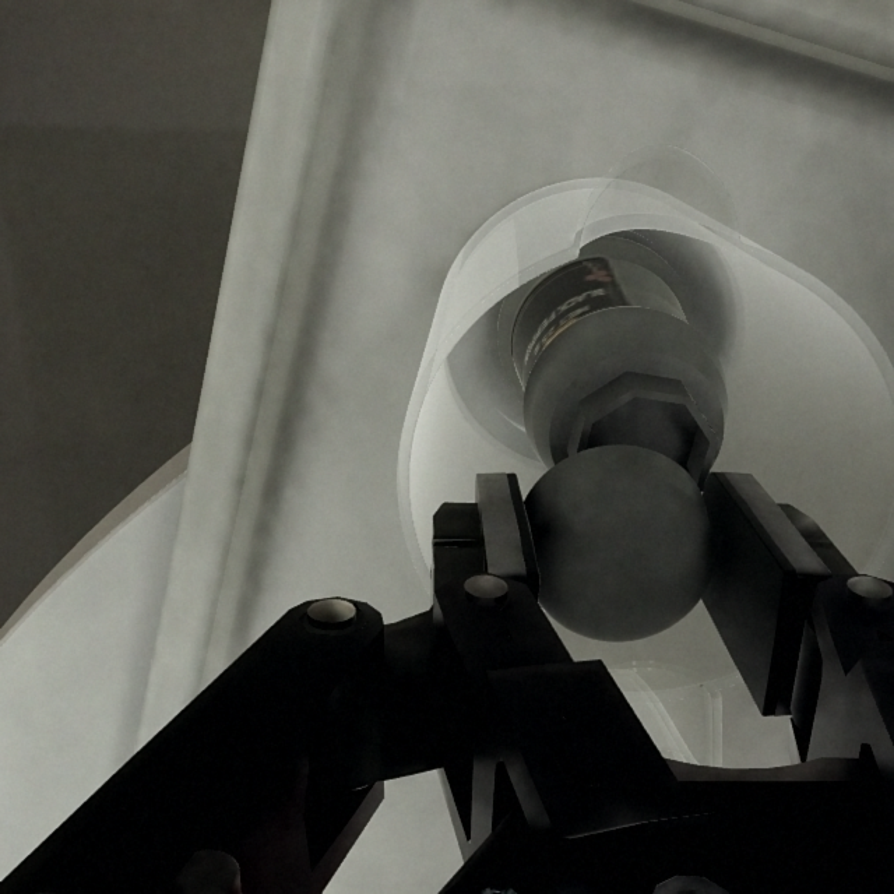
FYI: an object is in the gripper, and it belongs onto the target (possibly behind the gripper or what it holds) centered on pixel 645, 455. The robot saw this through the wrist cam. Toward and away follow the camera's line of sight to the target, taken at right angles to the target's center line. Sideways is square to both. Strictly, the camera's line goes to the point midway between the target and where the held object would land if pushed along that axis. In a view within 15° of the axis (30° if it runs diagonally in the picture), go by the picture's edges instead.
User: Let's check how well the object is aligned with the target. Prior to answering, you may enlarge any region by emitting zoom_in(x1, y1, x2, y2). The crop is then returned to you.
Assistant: zoom_in(360, 310, 730, 680)
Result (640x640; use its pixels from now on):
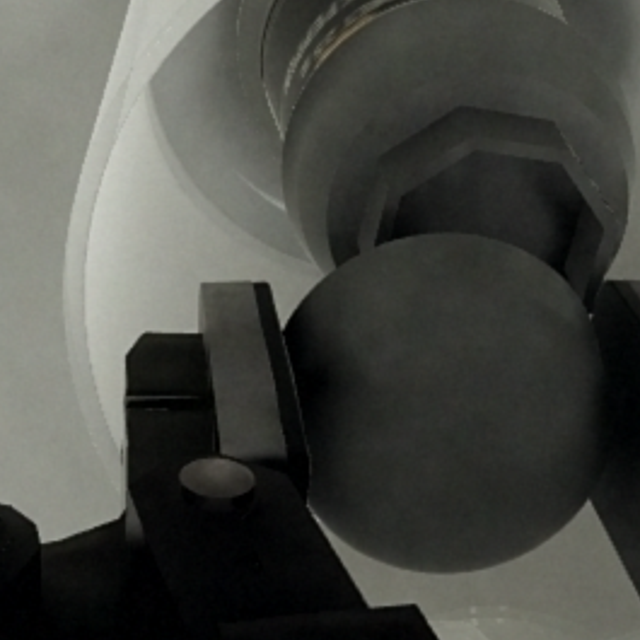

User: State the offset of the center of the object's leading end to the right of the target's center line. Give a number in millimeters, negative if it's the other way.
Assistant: -9.4

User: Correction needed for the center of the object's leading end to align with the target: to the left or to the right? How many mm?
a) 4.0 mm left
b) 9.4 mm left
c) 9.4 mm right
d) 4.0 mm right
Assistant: c

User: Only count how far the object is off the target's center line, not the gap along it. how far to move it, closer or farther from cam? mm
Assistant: closer, 4.0 mm

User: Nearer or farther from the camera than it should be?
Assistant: farther

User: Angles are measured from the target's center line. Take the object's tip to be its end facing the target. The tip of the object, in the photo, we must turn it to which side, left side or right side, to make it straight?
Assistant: right

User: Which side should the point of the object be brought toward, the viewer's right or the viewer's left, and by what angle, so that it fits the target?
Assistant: The viewer's right, 1.9°

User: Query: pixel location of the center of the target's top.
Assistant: [492, 252]

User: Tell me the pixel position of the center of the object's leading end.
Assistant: [434, 386]

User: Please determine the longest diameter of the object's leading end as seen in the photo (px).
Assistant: 337

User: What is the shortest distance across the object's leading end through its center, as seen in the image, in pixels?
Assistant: 291

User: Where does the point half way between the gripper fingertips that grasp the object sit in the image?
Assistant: [424, 380]

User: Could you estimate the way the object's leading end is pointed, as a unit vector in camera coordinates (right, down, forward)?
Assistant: [-0.03, -0.39, 0.92]

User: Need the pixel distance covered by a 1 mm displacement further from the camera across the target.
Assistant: 9.0

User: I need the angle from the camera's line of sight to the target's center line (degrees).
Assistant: 27.3

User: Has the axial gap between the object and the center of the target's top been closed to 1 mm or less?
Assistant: No

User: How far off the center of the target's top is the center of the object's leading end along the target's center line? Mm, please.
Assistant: 14.4 mm

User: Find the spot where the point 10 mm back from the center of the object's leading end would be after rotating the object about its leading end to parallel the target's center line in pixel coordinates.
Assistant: [450, 442]

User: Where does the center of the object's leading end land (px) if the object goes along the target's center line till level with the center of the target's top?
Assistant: [413, 316]
